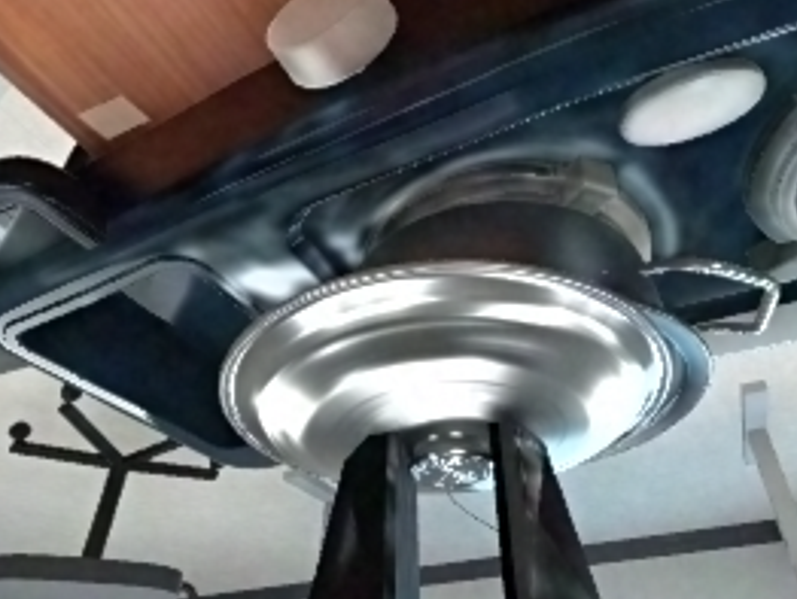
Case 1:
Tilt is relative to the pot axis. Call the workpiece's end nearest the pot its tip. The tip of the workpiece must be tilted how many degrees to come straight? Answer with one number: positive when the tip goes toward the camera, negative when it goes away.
+3°
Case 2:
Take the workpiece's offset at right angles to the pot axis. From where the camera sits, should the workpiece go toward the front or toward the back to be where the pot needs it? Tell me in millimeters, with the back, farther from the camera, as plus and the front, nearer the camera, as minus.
+19.9 mm
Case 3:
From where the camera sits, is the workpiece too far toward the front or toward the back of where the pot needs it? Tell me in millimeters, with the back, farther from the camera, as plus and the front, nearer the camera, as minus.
-19.9 mm
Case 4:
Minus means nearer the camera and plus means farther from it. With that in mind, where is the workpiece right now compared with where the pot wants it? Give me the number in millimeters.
-19.9 mm
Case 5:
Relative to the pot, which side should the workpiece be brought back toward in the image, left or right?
Right
